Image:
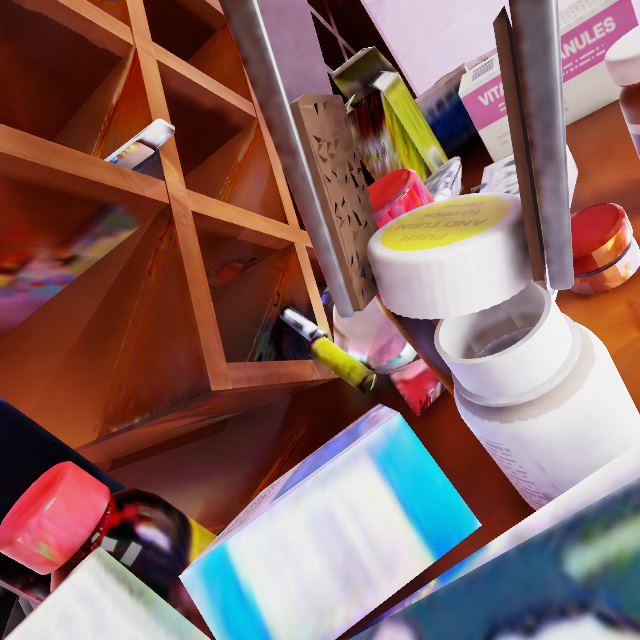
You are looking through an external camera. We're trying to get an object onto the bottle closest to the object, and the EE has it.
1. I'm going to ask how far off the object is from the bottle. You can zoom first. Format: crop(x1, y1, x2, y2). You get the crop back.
crop(310, 140, 600, 430)
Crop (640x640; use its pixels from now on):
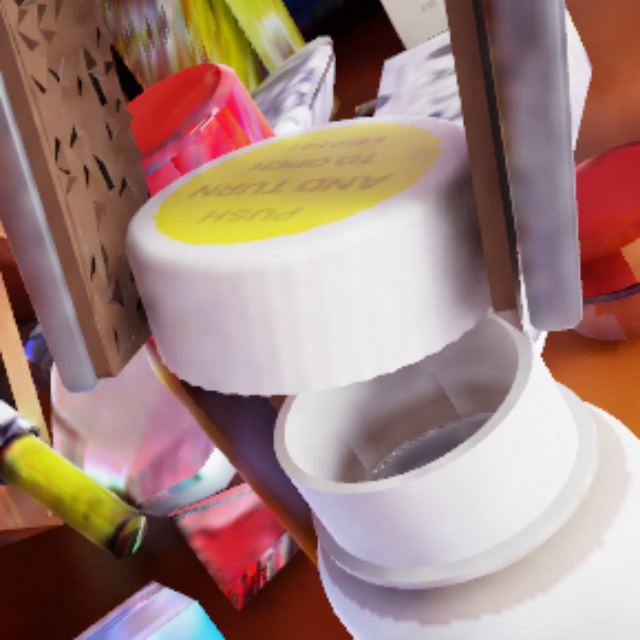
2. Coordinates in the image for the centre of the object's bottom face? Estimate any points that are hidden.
(320, 304)
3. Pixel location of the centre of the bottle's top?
(393, 392)
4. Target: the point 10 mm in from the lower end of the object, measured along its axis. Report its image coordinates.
(300, 223)
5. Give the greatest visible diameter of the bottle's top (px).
280 px
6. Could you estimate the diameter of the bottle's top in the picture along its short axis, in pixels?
159 px
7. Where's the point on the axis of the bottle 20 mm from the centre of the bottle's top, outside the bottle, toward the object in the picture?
(313, 264)
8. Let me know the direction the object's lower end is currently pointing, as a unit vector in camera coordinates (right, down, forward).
[0.34, 0.84, 0.43]
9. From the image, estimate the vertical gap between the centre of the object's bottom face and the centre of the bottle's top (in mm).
14.7 mm
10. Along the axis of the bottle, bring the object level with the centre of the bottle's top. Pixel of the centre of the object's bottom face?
(378, 395)
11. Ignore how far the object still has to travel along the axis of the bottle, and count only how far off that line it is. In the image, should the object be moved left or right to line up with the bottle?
Right
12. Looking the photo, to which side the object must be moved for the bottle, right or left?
Right
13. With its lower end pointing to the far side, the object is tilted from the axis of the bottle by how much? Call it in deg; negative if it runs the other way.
-3
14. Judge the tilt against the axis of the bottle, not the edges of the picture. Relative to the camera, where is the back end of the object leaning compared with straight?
Away from the camera
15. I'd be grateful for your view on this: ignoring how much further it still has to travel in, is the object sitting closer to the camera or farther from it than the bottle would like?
farther
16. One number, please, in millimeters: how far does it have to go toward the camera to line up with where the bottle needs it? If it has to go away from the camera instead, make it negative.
+1.0 mm
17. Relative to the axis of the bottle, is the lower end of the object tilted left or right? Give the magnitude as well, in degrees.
Left, 17 degrees
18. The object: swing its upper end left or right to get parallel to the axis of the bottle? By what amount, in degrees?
Left, 17 degrees
